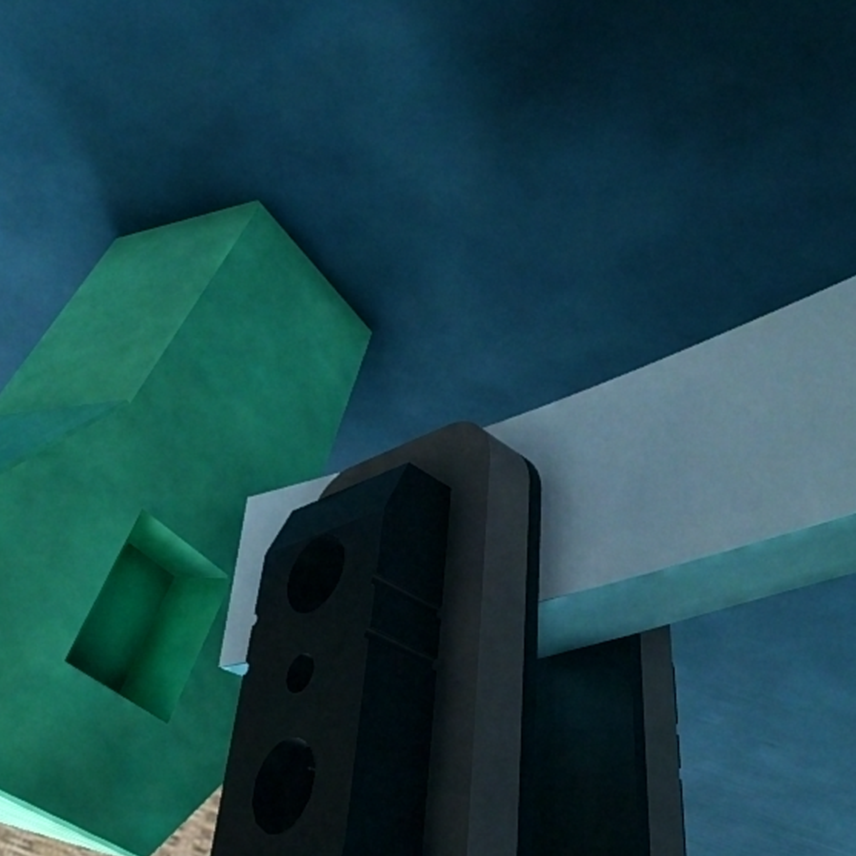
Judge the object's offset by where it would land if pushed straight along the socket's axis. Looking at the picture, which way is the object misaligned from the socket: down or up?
Up
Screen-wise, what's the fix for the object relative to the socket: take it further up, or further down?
Take it further down on the screen.
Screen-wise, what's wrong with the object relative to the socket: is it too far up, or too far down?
It's too far up on the screen.
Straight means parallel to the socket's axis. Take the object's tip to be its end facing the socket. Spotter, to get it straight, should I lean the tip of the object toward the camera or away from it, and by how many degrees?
Toward the camera, 4.8°
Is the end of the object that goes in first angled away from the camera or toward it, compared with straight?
away
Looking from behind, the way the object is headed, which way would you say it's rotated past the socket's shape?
Counterclockwise.
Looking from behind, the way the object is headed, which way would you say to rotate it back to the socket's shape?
Clockwise.
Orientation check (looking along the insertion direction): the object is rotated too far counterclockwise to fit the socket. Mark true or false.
True
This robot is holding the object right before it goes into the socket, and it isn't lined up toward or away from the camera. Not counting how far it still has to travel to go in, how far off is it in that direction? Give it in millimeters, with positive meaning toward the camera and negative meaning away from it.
+2.3 mm
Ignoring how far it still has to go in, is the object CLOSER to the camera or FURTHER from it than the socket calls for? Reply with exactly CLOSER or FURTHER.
CLOSER
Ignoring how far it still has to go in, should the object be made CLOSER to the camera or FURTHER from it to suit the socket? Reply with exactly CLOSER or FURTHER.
FURTHER
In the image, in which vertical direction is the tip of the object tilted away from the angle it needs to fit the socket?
Down
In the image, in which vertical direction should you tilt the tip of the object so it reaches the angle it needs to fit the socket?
Up
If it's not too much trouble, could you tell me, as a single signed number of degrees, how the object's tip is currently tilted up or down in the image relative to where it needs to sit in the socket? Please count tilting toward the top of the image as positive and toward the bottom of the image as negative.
-15.4°
